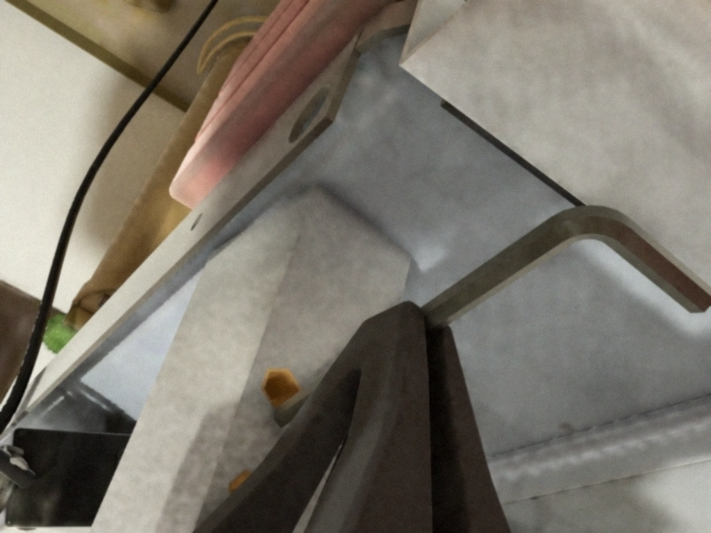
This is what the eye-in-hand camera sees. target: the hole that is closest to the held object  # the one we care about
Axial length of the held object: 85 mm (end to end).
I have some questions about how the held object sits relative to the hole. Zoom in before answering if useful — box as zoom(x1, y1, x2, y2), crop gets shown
zoom(210, 340, 380, 510)
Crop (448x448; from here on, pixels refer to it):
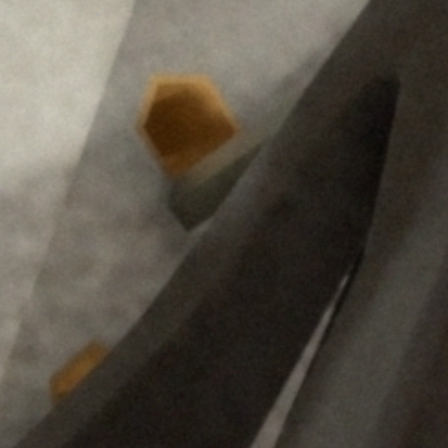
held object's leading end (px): [193, 205]
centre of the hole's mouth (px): [189, 129]
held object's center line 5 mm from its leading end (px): [229, 181]
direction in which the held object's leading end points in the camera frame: [-0.64, 0.50, 0.58]
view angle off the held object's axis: 44°
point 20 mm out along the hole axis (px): [339, 69]
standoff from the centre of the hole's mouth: 1 mm
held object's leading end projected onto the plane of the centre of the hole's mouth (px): [185, 208]
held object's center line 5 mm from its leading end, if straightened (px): [229, 192]
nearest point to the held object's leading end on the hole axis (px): [197, 126]
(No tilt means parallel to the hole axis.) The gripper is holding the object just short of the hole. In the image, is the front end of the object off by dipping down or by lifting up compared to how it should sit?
down
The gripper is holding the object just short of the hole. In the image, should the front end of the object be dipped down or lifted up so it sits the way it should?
up
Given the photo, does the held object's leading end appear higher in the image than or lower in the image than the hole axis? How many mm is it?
lower, 6 mm
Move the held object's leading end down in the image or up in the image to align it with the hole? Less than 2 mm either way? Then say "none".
up
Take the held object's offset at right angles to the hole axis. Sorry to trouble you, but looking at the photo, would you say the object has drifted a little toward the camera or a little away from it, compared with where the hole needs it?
toward
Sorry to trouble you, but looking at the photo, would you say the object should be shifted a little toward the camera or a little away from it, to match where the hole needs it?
away
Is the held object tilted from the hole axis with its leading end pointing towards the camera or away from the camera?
towards
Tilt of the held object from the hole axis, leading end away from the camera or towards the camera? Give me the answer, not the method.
towards
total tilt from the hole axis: 11°
